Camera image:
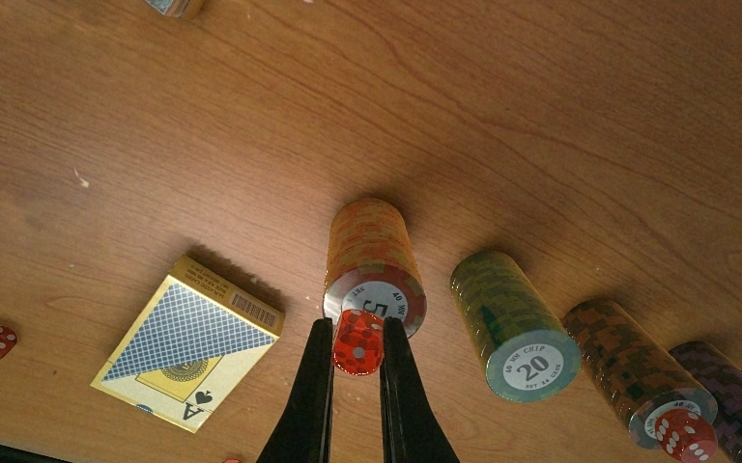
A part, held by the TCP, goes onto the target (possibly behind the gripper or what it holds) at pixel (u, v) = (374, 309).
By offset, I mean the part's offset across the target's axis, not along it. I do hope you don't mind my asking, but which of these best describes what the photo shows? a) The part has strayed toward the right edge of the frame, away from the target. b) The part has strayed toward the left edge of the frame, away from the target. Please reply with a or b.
b
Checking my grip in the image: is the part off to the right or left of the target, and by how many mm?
Left, 6.5 mm
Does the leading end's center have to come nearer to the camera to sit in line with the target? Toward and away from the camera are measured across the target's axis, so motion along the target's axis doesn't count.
No
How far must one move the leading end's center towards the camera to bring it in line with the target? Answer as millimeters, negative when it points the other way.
-1.2
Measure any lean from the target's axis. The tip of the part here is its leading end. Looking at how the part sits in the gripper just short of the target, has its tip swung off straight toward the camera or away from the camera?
Its tip has swung 14.7° away from the camera.
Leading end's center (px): x=358, y=331
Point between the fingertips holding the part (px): x=357, y=326
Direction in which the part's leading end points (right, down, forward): [-0.05, -0.18, 0.98]
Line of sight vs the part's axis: 23.8 deg
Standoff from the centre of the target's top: 13.9 mm
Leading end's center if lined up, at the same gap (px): x=376, y=333
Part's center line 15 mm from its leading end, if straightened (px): x=358, y=361
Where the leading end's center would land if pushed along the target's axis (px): x=357, y=307
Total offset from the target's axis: 6.6 mm
